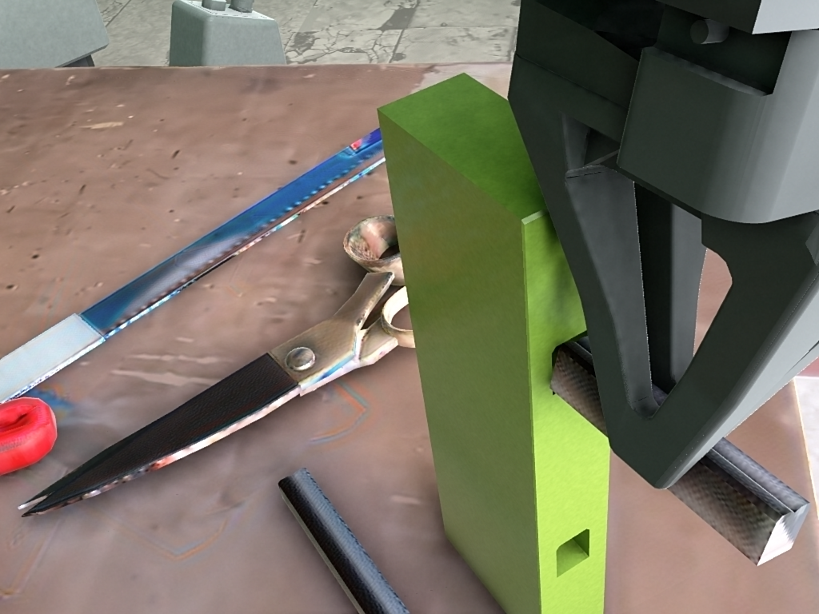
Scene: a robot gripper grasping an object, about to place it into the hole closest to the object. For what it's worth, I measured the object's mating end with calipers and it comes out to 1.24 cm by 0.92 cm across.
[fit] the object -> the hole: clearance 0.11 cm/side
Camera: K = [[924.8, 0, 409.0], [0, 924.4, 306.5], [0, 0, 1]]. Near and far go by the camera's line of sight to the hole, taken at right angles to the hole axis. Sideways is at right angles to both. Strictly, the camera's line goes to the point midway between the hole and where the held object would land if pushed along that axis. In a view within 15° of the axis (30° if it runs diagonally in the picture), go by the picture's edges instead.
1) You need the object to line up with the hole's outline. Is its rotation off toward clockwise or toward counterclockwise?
It's off toward clockwise.

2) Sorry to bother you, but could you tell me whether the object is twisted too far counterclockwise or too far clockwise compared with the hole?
Clockwise

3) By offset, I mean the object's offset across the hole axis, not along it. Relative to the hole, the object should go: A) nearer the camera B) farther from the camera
B

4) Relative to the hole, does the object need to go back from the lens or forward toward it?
Back from the lens, 2.3 mm.

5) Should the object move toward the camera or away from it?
away
